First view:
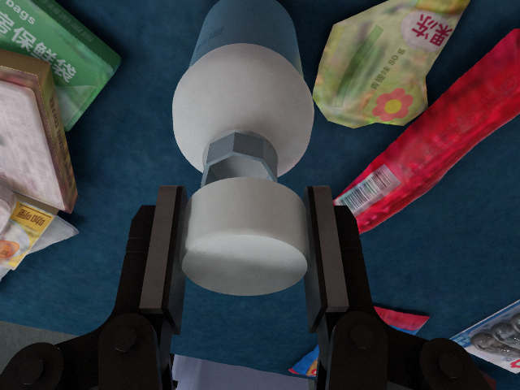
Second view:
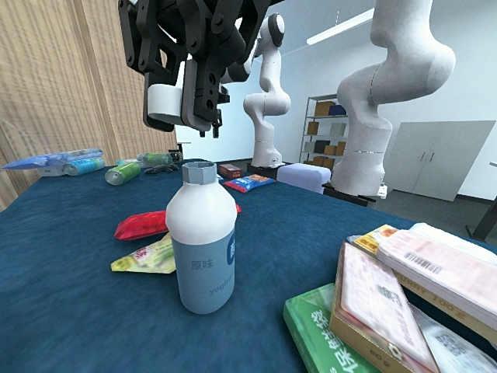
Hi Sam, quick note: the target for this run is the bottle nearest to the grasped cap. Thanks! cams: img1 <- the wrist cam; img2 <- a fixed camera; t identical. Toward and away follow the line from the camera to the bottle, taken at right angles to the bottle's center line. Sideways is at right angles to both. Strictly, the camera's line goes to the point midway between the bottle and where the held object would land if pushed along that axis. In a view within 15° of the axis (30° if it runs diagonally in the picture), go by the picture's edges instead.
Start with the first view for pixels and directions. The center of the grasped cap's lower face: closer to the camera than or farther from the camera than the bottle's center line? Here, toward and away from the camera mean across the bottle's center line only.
closer
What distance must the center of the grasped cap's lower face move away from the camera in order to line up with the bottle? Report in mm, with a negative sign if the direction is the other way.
16
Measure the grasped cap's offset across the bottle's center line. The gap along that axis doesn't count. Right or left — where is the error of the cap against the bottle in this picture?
Right
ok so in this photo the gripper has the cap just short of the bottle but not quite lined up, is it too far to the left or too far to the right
too far to the right
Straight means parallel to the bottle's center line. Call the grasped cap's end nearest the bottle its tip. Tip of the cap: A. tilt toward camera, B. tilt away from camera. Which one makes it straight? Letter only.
B
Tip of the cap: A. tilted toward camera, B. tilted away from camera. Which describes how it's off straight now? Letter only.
A
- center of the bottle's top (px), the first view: [238, 183]
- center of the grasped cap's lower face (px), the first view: [246, 216]
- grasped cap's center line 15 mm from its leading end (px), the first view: [245, 260]
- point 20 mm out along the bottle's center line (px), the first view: [236, 219]
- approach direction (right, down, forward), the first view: [0.01, -0.65, 0.76]
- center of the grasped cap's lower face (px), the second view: [176, 120]
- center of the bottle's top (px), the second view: [199, 164]
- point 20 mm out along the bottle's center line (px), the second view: [198, 141]
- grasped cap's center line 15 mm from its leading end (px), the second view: [177, 99]
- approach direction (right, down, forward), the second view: [-0.03, 0.94, 0.34]
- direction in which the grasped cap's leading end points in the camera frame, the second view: [-0.10, 0.98, 0.17]
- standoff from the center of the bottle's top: 35 mm
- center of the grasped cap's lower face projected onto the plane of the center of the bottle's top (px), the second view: [182, 167]
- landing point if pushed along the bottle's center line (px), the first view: [249, 150]
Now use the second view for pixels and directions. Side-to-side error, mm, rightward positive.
-15 mm
